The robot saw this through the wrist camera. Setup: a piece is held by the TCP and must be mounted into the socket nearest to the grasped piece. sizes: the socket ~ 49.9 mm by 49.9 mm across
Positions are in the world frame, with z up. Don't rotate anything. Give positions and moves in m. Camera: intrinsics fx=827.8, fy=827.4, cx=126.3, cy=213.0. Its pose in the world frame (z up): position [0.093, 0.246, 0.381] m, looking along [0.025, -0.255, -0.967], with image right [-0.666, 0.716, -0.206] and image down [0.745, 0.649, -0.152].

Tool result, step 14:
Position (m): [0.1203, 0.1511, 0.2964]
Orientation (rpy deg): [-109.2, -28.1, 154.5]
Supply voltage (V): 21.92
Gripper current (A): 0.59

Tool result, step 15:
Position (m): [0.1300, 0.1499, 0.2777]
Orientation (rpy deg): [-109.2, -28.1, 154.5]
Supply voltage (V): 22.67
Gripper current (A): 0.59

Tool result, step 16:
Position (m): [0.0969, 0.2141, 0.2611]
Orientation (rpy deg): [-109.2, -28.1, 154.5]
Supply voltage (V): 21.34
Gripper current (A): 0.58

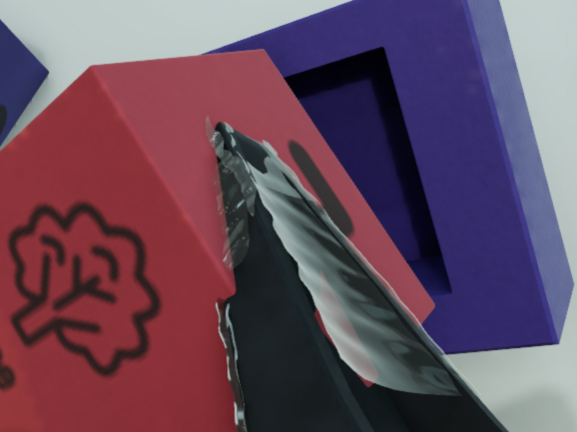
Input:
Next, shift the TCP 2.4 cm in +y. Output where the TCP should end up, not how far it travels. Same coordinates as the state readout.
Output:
[0.0969, 0.2381, 0.2611]
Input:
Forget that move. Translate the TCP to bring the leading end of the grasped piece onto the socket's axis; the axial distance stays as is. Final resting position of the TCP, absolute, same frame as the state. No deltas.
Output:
[0.0968, 0.2134, 0.2611]
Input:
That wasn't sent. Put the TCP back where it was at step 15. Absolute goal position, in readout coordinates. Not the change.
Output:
[0.1300, 0.1499, 0.2777]
